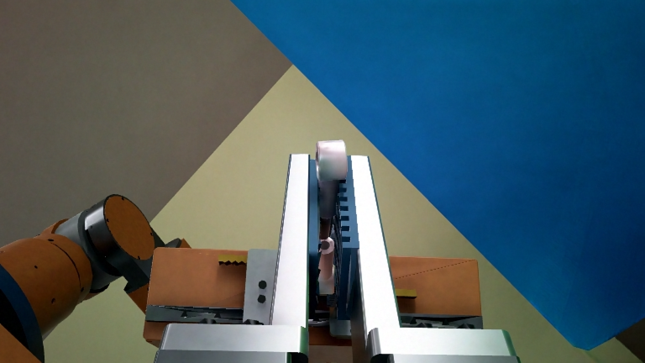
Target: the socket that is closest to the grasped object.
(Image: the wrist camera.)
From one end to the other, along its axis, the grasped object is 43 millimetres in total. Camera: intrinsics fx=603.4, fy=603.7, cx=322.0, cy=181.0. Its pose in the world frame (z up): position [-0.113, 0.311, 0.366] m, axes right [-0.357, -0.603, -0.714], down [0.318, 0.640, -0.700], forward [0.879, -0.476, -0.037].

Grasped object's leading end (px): [323, 235]
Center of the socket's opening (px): [324, 245]
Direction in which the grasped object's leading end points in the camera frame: [-0.05, 0.59, 0.81]
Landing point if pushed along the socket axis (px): [323, 240]
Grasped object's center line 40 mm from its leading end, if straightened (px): [332, 159]
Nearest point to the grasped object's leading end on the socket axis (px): [324, 240]
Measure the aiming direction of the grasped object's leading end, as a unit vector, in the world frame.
[0.91, 0.02, -0.41]
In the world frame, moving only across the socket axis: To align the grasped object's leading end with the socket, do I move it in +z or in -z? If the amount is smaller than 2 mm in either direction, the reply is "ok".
ok
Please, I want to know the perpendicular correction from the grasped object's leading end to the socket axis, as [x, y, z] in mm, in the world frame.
[-0.5, 1.2, -1.3]
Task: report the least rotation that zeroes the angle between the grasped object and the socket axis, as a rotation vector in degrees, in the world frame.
[0, -1, -1]
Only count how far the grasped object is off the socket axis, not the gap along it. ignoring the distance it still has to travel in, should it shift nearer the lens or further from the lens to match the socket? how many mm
nearer the lens, 2 mm
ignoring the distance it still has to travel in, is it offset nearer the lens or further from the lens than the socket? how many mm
further from the lens, 2 mm
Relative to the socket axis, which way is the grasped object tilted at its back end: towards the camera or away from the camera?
Away
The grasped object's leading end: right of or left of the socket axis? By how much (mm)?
Left, 1 mm
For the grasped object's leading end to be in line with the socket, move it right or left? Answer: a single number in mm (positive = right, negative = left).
1
